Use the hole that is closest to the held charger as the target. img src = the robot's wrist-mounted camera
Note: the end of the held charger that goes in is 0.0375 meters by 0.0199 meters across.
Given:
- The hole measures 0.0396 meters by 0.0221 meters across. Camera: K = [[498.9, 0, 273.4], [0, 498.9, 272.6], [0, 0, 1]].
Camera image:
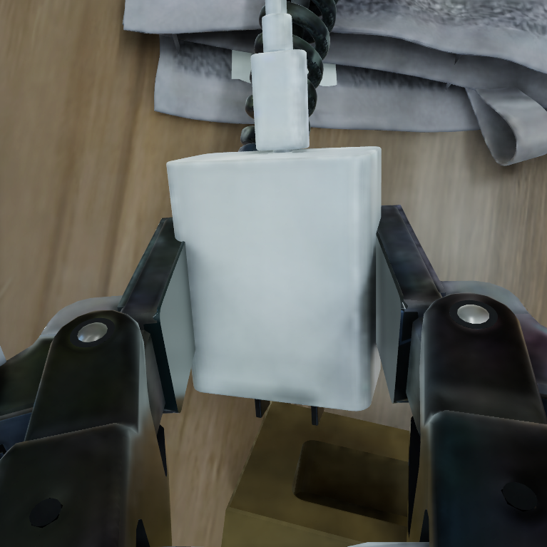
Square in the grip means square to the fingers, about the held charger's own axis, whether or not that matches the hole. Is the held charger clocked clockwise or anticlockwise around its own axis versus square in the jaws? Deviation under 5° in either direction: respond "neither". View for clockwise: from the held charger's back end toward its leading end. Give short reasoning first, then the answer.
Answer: Across its leading end, its midline runs from (260, 410) to (321, 418)
Square in the fingers, that would run from (258, 415) to (322, 412)
So it's rolled about 17° clockwise
So: Clockwise
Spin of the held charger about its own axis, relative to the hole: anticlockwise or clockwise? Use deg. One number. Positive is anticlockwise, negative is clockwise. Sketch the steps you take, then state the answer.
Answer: Across its leading end, its midline runs from (260, 410) to (321, 418)
Matched to the hole, that would run from (259, 412) to (322, 416)
So it's rolled about 7° clockwise
So: -7
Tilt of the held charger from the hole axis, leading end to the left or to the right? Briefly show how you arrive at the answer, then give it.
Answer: Leading end at (290, 414)
50 mm back along its center line: (276, 186)
If it were straight, that would be at (326, 187)
The difference has a component of 47.8 px to the left
At about 5.16 px/mm, that's 47.8 / 5.16 = 9.3 mm
Its back end leans asin(9.3 / 50) = 11° that way, so its leading end points to the right
So: Right
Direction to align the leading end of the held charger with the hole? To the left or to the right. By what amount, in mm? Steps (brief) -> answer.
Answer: Leading end at (290, 414), hole at (382, 485)
Gap along the axis ≈ 14.1 mm
Pushed straight in, it lands at (281, 467)
Its miss has a component of 103.0 px to the left
Scale that way ≈ 4.5 px/mm
Offset = 103.0 / 4.5 = 22.9 mm
So: 22.9 mm right
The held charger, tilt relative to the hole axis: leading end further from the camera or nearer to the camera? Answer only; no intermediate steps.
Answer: Further
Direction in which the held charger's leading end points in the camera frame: [0.06, 0.95, 0.29]
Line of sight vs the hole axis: 53°
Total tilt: 11°
